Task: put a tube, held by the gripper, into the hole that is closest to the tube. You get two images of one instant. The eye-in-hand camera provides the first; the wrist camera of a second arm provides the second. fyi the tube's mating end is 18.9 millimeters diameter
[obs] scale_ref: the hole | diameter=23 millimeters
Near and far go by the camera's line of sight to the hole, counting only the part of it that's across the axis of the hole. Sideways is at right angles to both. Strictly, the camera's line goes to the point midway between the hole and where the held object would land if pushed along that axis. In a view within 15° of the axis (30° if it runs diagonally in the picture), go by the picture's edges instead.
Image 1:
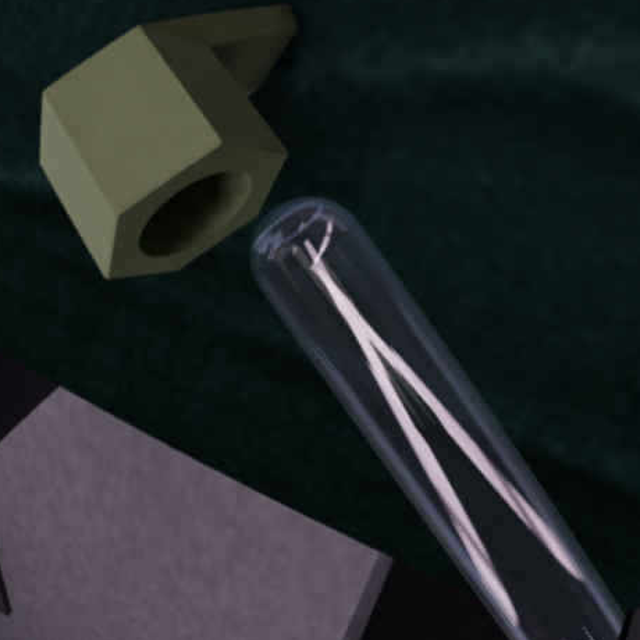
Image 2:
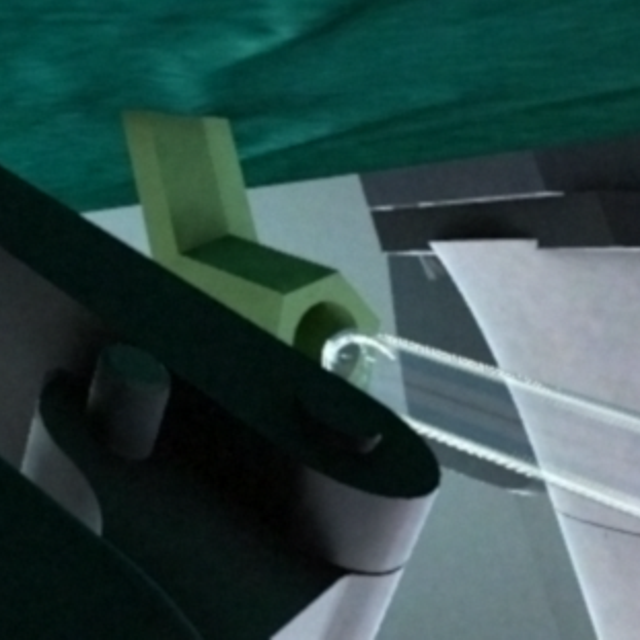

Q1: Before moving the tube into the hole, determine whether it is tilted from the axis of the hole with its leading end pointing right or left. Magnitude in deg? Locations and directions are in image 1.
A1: Left, 1°
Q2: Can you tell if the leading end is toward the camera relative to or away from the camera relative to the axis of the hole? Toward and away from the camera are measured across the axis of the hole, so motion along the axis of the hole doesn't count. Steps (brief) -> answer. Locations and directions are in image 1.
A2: Image 1: leading end at [276, 209], hole at [196, 215]
Image 2: leading end at [331, 356], hole at [326, 345]
Let g be the gap along the axis, d the offset away from image 1's camera, and s the offset to the right in image 1
s ≈ 11.7 mm
In image 1 it looks 6.5 mm out along the axis: 0.91 g + 0.42 d - 0.02 s = 6.5
In image 2 it looks 2.3 mm across the axis (down is positive): -0.93 d - 0.37 s = 2.3
Solving: g = 10.7 mm, d = -7.1 mm
=> Toward
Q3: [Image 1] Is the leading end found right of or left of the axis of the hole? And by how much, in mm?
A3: Right, 11.7 mm
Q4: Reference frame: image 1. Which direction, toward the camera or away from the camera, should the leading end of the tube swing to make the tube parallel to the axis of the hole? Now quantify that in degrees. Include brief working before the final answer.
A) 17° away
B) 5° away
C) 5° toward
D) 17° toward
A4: If it were straight, the tube would be seen about 68° from end-on
It's seen about 73° from end-on
Its rear end leans 73 - 68 = 5° away from the camera, so its leading end points toward the camera
=> B
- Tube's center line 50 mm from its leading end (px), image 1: [454, 462]
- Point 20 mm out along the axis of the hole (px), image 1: [255, 303]
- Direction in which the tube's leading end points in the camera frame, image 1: [-0.57, -0.81, -0.08]
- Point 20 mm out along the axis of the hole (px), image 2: [415, 382]
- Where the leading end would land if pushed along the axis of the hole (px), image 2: [286, 337]
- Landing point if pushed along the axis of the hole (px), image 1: [242, 162]
